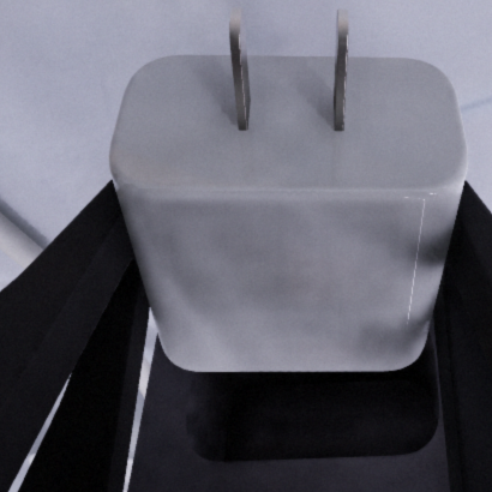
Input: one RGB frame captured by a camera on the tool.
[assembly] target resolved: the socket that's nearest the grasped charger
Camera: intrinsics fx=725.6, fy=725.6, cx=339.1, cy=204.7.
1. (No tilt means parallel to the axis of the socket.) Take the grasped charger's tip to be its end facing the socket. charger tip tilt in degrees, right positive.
-8
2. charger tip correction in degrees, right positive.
8
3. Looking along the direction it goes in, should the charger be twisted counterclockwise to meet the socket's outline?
No.
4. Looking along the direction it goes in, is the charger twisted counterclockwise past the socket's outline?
Yes.
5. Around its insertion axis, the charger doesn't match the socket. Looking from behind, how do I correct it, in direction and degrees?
Clockwise by 2°
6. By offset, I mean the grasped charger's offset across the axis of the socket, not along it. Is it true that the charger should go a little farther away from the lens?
No
